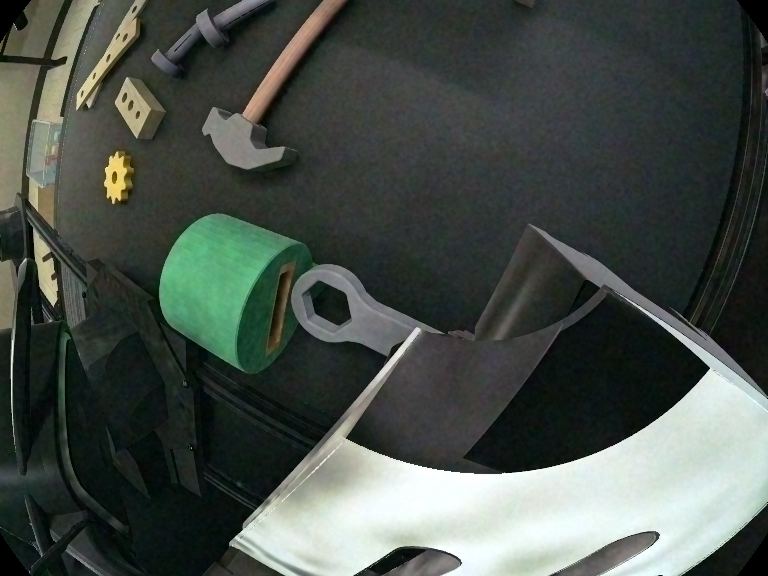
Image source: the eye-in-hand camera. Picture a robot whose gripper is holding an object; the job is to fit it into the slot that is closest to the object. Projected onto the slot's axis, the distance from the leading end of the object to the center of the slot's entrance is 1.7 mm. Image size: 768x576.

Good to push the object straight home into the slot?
No. Tilt the object's back end 3° up in the image, pivoting on its leading end. Roll it 7° clockwise, as seen from its back end. Move the object 12.9 mm down in the image and 4.0 mm towards the camera. Then guide it straight in.
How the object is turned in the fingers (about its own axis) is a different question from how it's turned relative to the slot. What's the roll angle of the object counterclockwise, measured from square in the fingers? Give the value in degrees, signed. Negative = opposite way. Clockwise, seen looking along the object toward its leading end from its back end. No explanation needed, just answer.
2
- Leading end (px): [295, 288]
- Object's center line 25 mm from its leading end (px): [340, 310]
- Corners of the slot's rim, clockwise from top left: [280, 274], [293, 268], [279, 340], [267, 350]
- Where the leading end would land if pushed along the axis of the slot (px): [292, 287]
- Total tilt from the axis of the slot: 3°
